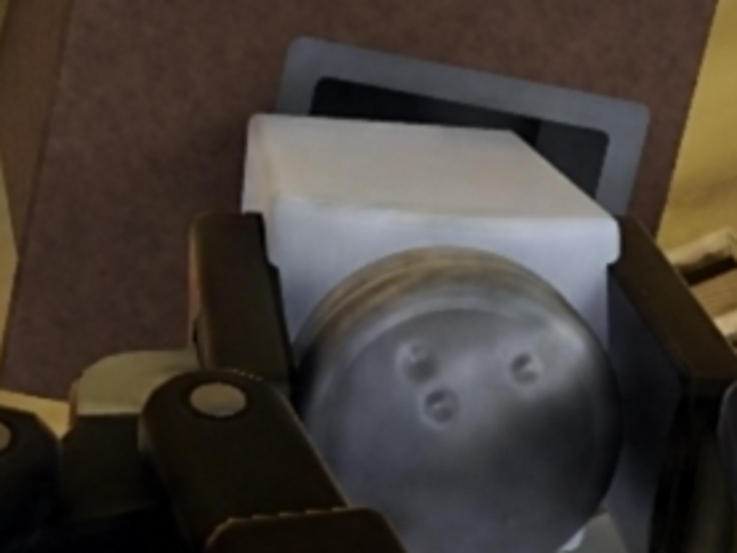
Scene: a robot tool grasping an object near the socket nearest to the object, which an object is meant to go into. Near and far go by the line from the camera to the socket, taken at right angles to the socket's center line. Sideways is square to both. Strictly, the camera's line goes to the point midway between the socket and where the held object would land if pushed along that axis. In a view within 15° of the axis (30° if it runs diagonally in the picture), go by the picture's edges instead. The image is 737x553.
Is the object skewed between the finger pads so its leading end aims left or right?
right

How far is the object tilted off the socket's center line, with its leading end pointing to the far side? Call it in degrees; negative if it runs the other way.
0

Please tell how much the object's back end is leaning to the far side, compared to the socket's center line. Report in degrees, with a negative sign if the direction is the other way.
0

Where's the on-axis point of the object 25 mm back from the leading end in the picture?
(395, 306)

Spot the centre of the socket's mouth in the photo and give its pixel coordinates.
(430, 249)

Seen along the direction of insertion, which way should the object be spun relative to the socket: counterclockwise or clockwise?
It should be spun clockwise.

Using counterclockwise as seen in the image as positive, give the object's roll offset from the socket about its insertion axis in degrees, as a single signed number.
7

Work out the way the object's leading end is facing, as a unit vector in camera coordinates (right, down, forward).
[0.03, -0.17, 0.98]

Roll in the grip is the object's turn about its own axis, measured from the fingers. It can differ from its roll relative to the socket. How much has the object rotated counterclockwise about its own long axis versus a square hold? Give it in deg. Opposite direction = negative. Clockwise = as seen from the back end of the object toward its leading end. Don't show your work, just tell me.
-2

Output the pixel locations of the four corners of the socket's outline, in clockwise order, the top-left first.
(317, 74), (611, 132), (539, 418), (254, 362)

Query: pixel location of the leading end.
(370, 252)

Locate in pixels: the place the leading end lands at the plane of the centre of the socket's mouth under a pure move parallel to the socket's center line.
(368, 249)

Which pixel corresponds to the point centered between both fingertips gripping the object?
(407, 287)
